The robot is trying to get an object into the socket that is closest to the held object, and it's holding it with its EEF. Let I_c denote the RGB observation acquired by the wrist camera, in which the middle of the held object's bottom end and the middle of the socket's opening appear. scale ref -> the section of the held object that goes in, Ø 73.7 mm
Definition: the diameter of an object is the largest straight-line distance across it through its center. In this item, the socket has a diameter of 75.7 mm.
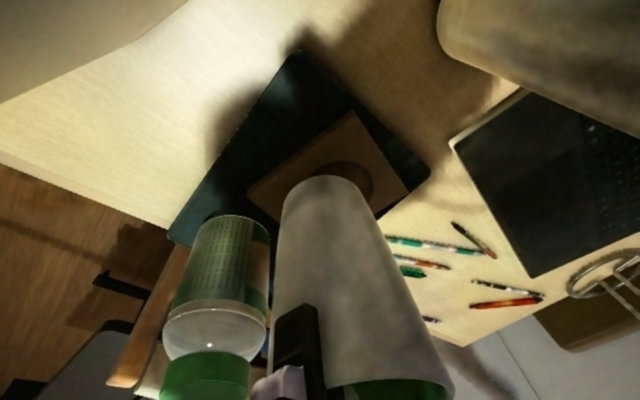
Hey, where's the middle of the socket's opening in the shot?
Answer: (338, 192)

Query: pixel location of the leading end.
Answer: (323, 207)

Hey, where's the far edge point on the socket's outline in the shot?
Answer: (343, 218)

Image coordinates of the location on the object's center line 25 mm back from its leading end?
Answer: (326, 225)

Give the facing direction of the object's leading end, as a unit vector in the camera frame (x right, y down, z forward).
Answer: [-0.10, -0.60, 0.80]

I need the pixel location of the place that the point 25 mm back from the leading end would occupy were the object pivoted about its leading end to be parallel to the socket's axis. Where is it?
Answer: (327, 226)

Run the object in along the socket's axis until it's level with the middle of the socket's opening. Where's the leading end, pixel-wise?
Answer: (319, 186)

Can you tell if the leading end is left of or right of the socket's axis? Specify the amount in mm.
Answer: 17 mm left

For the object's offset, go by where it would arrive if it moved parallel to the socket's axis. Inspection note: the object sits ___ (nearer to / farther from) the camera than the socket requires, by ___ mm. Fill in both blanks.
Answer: Nearer to, 14 mm

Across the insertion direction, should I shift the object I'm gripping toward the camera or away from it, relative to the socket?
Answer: I should shift it away from the camera.

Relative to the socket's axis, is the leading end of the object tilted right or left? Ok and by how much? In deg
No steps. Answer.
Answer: 0°

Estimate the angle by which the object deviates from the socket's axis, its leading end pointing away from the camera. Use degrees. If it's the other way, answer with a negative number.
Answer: 1
